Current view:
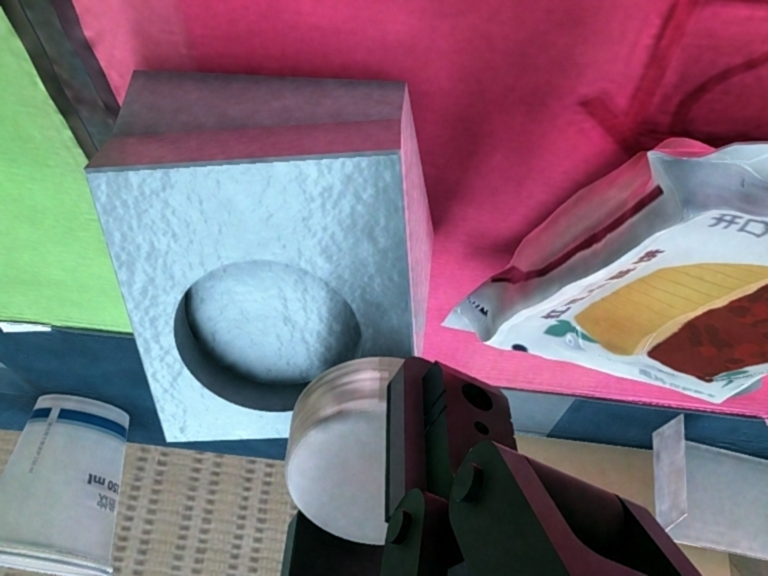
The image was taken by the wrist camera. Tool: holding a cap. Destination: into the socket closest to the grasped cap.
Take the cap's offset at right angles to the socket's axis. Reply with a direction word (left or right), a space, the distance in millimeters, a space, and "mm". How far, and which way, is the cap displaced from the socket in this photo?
right 28.0 mm
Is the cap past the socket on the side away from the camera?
Yes
